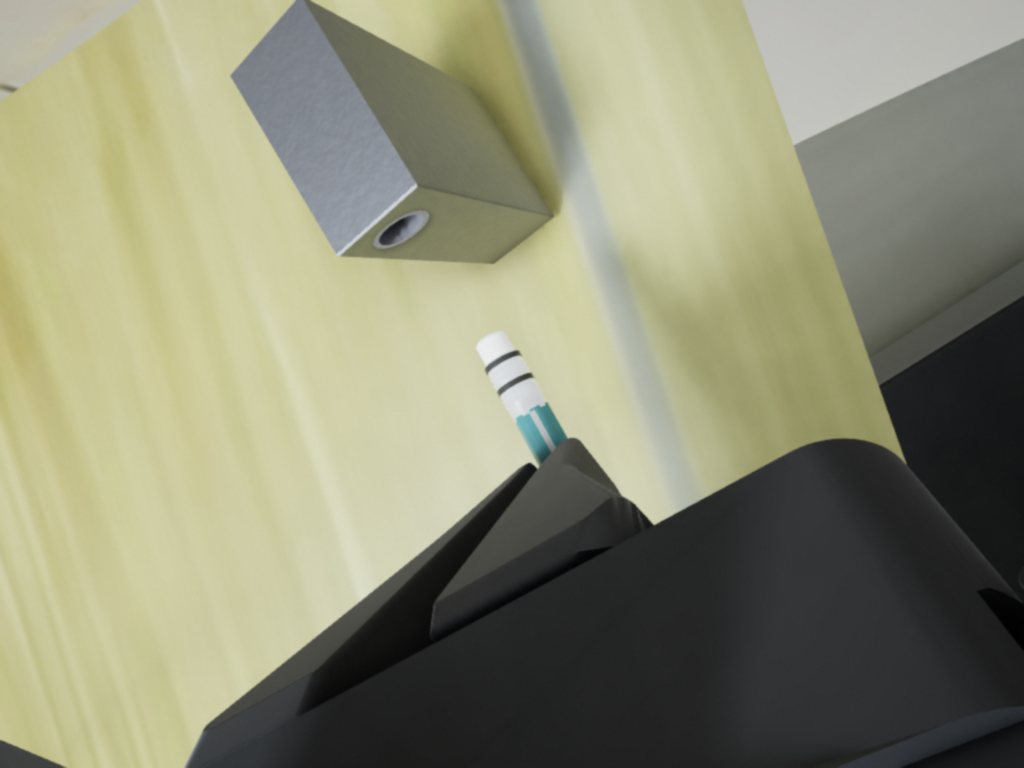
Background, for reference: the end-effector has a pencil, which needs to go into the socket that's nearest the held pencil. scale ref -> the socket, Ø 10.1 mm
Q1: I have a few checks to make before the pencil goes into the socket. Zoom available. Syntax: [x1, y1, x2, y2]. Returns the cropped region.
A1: [310, 90, 700, 480]
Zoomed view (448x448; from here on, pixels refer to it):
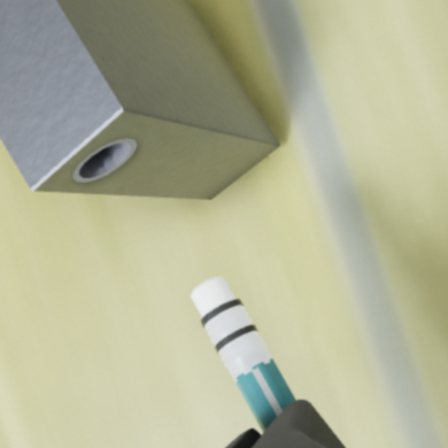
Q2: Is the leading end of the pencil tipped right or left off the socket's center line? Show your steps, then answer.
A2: Leading end at (206, 285)
20 mm back along its center line: (262, 385)
If it were straight, that would be at (266, 383)
The difference has a component of 4.5 px left
At about 5.89 px/mm, that's 4.5 / 5.89 = 0.8 mm
Its rear end leans asin(0.8 / 20) = 2° that way, so its leading end points right
=> Right
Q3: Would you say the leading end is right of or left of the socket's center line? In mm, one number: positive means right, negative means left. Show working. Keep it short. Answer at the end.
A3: Leading end at (206, 285), socket at (105, 160)
Gap along the axis ≈ 27.0 mm
Pushed straight in, it lands at (127, 156)
Its miss has a component of 21.0 px right
Scale that way ≈ 5.73 px/mm
Offset = 21.0 / 5.73 = 3.7 mm
=> 3.7
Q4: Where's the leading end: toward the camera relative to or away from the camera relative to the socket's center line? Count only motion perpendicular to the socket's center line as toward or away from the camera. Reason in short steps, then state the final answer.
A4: Leading end at (206, 285), socket at (105, 160)
Gap along the axis ≈ 27.0 mm
Pushed straight in, it lands at (127, 156)
Its miss has a component of 7.8 px away from the camera
Scale that way ≈ 2.07 px/mm
Offset = 7.8 / 2.07 = 3.8 mm
=> Away
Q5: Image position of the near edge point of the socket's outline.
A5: (99, 151)
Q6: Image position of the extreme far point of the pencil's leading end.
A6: (208, 289)
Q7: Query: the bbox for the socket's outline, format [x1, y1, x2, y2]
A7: [79, 142, 131, 178]
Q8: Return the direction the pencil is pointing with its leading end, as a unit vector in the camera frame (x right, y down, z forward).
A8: [-0.48, -0.86, 0.18]
